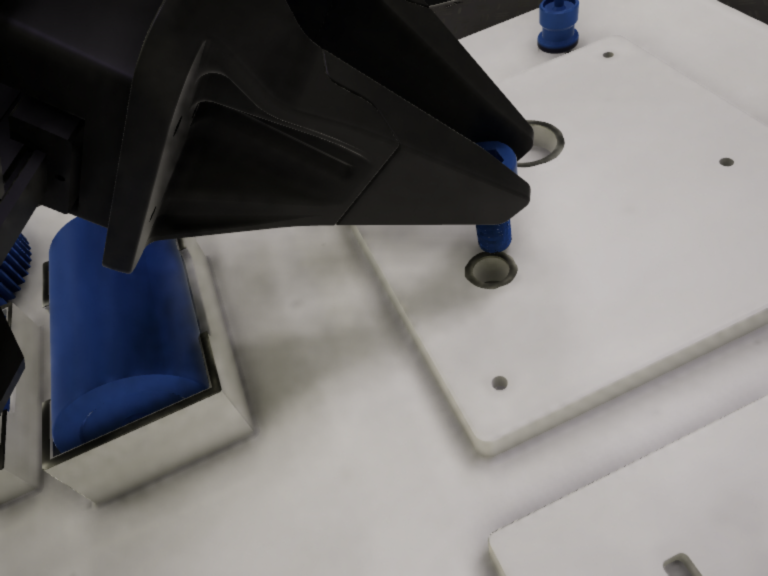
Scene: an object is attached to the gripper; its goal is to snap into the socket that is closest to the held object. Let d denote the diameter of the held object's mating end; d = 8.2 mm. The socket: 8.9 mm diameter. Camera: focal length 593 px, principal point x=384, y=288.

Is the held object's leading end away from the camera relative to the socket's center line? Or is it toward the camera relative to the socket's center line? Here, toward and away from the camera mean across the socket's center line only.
Away
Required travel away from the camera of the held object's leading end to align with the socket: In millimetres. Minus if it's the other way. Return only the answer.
-7.3
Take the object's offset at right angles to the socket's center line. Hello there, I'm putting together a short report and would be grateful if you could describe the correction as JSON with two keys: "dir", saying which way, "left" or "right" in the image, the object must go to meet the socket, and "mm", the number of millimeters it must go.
{"dir": "left", "mm": 1.5}
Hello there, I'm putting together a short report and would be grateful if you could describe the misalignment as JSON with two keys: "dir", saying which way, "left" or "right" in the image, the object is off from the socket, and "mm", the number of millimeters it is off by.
{"dir": "right", "mm": 1.5}
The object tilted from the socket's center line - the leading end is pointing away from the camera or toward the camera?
Away
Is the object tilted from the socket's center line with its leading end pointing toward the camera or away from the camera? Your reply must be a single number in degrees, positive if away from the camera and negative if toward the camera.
6
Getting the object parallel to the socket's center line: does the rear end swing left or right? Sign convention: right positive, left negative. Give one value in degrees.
2
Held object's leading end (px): x=494, y=240
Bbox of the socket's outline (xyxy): [472, 255, 509, 283]
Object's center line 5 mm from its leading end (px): x=493, y=228
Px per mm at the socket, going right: 4.1
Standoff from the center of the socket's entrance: 2.3 mm
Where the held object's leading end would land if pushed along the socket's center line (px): x=495, y=246
